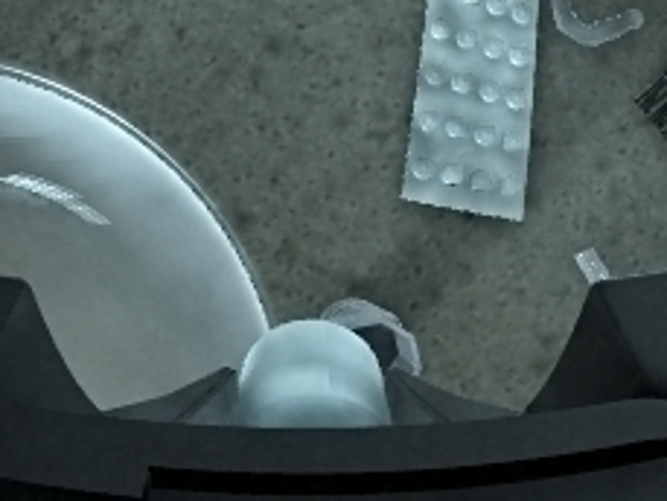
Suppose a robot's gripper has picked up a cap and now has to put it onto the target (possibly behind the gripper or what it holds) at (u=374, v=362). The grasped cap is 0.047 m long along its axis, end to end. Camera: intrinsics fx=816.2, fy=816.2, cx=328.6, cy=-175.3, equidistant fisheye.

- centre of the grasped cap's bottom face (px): (311, 377)
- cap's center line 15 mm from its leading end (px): (311, 402)
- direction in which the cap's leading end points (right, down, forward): [-0.02, 0.29, 0.96]
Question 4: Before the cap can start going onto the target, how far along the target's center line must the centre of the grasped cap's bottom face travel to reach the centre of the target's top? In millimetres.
Hard to tell when looking along the axis: probably 23 to 46 mm. A side view would settle it.
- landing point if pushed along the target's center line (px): (311, 363)
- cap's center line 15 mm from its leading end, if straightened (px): (311, 386)
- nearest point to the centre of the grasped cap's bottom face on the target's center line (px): (384, 376)
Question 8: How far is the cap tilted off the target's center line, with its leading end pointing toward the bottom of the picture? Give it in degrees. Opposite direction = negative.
-15
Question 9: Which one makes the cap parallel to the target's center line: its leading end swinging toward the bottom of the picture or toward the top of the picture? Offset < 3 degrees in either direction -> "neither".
down
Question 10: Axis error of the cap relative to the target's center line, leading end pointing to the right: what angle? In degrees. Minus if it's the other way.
0
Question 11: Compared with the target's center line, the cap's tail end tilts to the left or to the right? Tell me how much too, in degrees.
0 degrees
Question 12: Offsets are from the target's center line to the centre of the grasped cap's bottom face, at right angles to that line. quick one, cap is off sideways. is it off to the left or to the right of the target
to the left
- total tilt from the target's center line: 15 degrees
